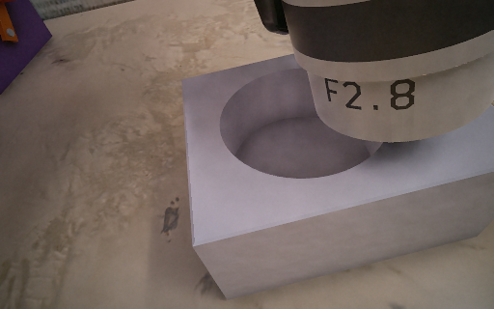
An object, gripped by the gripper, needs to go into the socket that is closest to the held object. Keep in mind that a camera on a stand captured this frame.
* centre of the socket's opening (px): (299, 113)
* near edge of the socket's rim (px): (281, 177)
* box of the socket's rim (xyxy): [219, 68, 389, 178]
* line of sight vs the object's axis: 56 degrees
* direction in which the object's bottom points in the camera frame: [0.33, 0.71, 0.62]
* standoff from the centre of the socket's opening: 10.3 mm
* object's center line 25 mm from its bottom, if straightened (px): (418, 6)
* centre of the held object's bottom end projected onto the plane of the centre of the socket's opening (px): (386, 115)

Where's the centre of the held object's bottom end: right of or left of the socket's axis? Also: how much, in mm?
right, 29.2 mm

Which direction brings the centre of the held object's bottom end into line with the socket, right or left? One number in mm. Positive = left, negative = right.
29.2

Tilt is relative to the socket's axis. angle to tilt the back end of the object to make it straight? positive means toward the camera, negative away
+2°

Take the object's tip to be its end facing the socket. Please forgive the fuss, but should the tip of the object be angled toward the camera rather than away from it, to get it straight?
No

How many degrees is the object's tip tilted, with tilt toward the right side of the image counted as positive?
13°

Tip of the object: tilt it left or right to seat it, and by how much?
Left by 13°
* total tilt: 13 degrees
